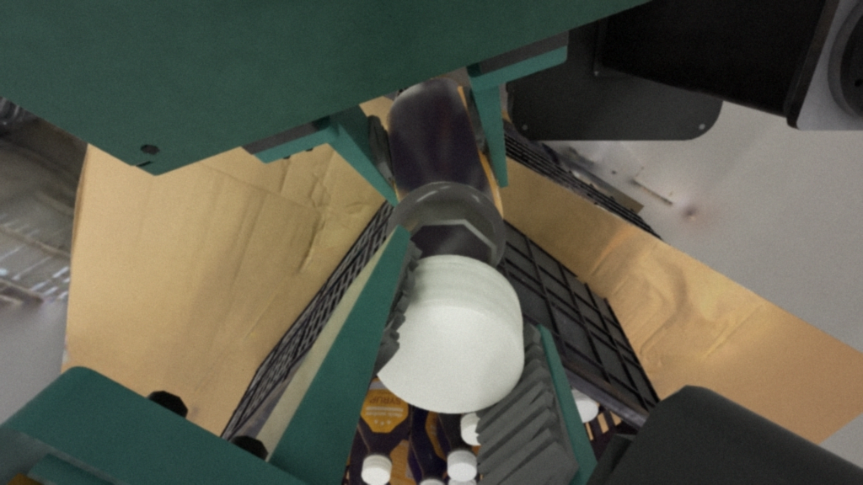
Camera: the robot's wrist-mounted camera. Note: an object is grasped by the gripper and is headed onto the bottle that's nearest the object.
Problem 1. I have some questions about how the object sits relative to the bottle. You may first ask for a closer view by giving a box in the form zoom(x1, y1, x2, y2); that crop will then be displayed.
zoom(290, 120, 570, 400)
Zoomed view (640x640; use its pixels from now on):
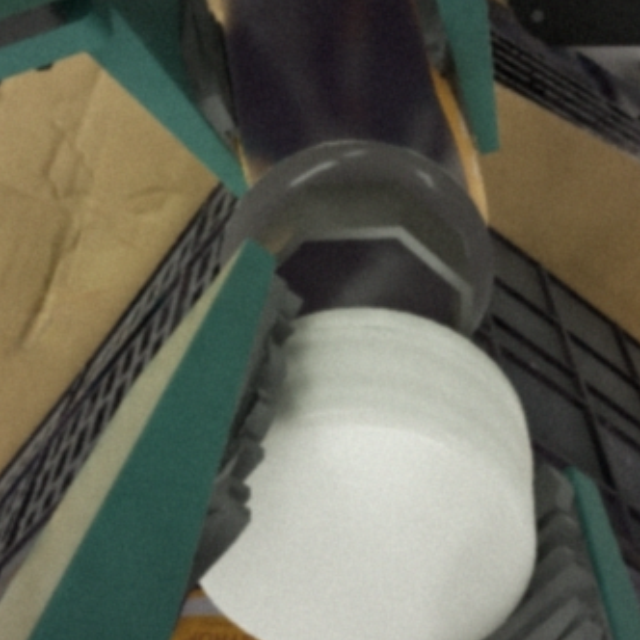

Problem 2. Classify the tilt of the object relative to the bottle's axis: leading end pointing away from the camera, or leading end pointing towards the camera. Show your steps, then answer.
Leading end at x=368, y=439
10 mm back along its center line: x=361, y=496
If it were straight, that would be at x=368, y=493
The difference has a component of 3.8 px away from the camera
At about 7.31 px/mm, that's 3.8 / 7.31 = 0.5 mm
Its back end leans asin(0.5 / 10) = 3° that way, so its leading end points towards the camera
=> Towards

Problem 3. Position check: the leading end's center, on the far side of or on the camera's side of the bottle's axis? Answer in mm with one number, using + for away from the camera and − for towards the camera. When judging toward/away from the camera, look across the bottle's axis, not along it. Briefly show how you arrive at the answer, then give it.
Leading end at x=368, y=439, bottle at x=355, y=336
Gap along the axis ≈ 11.8 mm
Pushed straight on, it lands at x=368, y=385
Its miss has a component of 48.8 px away from the camera
Scale that way ≈ 6.75 px/mm
Offset = 48.8 / 6.75 = 7.2 mm
=> 7.2

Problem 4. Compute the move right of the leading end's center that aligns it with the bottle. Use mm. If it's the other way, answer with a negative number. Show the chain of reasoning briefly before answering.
Leading end at x=368, y=439, bottle at x=355, y=336
Gap along the axis ≈ 11.8 mm
Pushed straight on, it lands at x=368, y=385
Its miss has a component of 14.0 px right
Scale that way ≈ 7.86 px/mm
Offset = 14.0 / 7.86 = 1.8 mm
=> -1.8

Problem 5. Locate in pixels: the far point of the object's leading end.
x=366, y=554
